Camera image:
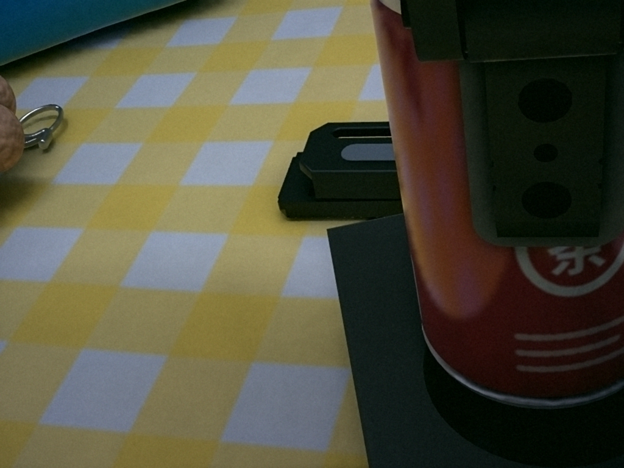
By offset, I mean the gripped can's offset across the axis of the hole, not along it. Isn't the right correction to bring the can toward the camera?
Yes

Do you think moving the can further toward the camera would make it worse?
No

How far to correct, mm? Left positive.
-2 mm
